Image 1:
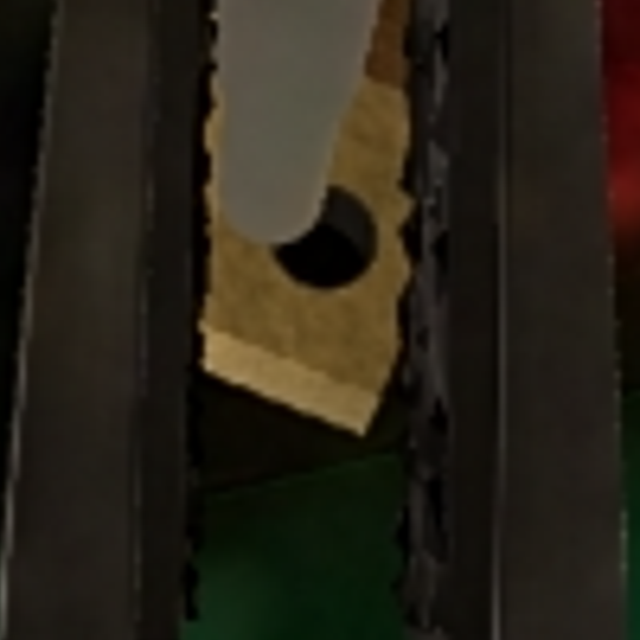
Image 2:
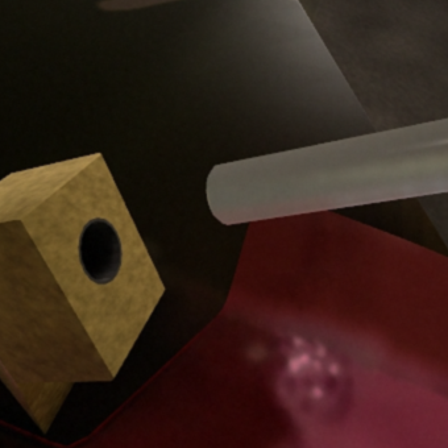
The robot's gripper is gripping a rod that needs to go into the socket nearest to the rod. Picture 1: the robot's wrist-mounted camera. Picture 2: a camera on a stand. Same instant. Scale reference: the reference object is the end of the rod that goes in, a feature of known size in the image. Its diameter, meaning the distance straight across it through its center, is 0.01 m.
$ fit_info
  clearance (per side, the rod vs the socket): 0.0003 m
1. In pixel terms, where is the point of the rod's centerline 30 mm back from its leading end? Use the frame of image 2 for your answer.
[409, 161]
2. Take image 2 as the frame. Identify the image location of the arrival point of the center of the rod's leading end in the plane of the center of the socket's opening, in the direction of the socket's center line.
[106, 215]
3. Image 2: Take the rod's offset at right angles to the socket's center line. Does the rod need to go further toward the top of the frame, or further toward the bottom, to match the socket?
Further toward the bottom
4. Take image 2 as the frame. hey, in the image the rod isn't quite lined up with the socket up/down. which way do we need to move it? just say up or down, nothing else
down
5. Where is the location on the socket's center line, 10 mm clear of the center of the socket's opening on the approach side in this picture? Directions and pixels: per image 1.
[330, 212]
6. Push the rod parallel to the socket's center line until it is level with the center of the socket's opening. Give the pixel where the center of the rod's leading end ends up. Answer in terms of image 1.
[262, 254]
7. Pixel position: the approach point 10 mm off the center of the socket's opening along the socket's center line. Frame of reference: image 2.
[150, 243]
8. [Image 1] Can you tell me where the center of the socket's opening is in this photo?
[324, 237]
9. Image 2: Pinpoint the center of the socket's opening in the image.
[101, 250]
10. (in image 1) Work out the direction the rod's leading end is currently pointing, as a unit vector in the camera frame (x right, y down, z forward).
[-0.12, 0.30, 0.95]
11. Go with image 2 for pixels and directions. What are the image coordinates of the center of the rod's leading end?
[217, 195]
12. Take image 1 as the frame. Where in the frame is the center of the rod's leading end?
[270, 196]
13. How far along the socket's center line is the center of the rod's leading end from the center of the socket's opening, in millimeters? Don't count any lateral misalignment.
22.2 mm
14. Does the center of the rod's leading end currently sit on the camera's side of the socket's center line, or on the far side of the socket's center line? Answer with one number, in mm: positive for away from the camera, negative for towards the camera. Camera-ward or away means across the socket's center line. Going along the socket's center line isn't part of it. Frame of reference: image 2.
2.7
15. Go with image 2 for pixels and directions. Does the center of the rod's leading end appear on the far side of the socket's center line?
yes
